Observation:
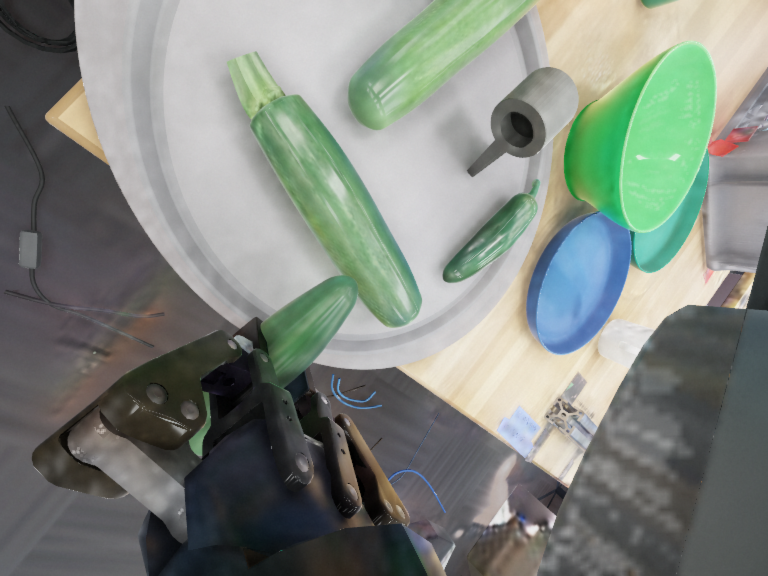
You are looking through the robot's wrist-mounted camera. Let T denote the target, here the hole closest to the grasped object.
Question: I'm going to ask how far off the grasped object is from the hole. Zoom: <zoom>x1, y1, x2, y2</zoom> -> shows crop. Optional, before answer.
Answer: <zoom>180, 50, 540, 410</zoom>
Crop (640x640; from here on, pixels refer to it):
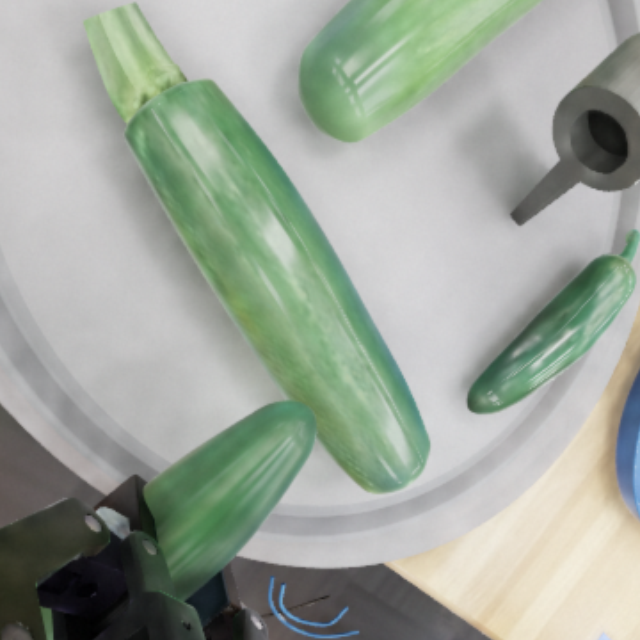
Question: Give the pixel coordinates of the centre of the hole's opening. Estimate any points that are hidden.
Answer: (598, 143)
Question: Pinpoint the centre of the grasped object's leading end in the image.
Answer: (310, 407)
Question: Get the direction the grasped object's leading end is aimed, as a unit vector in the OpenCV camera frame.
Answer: [0.72, -0.69, 0.06]
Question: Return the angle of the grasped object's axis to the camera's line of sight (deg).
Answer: 89°
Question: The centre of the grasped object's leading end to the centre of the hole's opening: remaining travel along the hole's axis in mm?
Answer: 139 mm
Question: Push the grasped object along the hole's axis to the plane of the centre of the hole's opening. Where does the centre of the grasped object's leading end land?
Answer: (576, 151)
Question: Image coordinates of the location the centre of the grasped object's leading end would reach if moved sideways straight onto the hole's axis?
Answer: (319, 412)
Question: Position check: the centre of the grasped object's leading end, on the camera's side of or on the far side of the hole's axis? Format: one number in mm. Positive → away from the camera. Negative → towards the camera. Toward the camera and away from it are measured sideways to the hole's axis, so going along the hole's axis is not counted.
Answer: 10
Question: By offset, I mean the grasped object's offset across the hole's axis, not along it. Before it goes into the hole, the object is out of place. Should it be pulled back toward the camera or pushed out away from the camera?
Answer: Pulled back
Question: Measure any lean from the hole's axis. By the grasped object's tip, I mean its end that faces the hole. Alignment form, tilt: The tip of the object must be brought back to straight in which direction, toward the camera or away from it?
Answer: The tip must be brought back 5° away from the camera.
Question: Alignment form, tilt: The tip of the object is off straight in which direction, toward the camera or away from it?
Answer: The tip is off straight by 5° toward the camera.
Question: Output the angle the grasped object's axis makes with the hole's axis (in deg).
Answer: 5°
